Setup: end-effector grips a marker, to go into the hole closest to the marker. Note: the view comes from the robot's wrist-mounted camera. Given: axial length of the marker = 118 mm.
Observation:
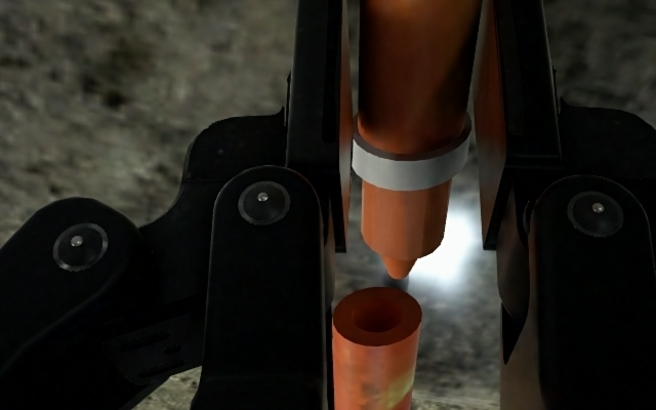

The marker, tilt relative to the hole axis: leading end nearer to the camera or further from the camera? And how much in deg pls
Further, 8°
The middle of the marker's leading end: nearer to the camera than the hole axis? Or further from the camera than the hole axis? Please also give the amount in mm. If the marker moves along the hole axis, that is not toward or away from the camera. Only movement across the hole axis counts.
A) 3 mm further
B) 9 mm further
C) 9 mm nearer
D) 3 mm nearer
D
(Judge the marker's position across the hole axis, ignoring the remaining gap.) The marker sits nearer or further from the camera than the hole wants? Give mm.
Nearer, 3 mm.
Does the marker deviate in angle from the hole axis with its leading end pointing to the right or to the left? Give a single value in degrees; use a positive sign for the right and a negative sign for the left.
0
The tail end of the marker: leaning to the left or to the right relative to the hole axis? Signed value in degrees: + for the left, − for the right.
0
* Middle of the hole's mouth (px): (377, 315)
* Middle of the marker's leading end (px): (399, 271)
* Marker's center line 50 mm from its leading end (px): (416, 48)
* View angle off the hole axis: 46°
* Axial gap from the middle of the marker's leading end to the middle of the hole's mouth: 15 mm
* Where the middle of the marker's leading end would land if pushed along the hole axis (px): (394, 326)
